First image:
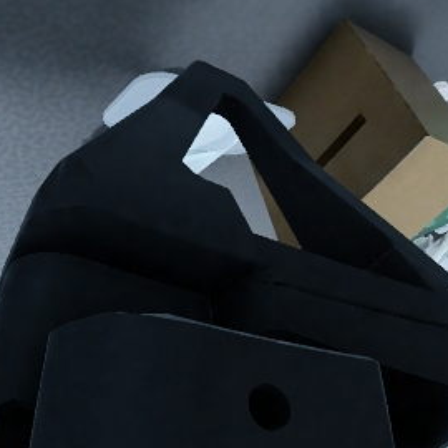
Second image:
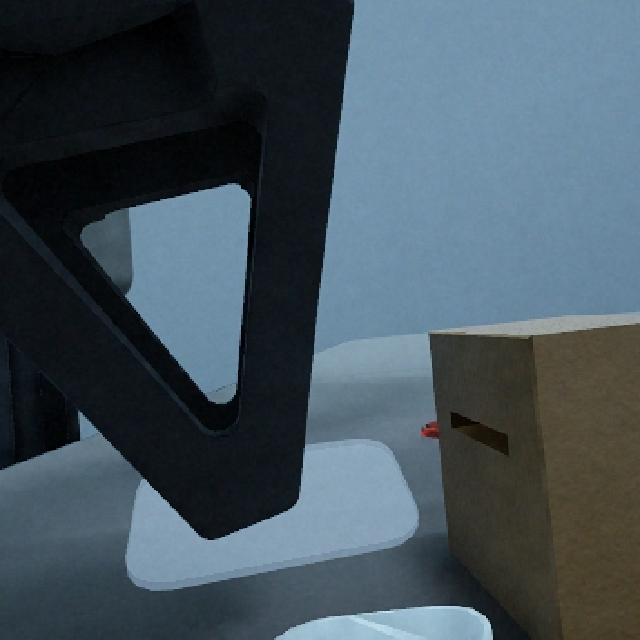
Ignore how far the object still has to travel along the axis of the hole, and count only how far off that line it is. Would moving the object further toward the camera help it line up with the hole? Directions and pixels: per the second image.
No
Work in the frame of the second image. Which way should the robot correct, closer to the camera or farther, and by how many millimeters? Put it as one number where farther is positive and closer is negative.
+3.1 mm
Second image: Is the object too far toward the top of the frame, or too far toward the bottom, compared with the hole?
Too far toward the bottom
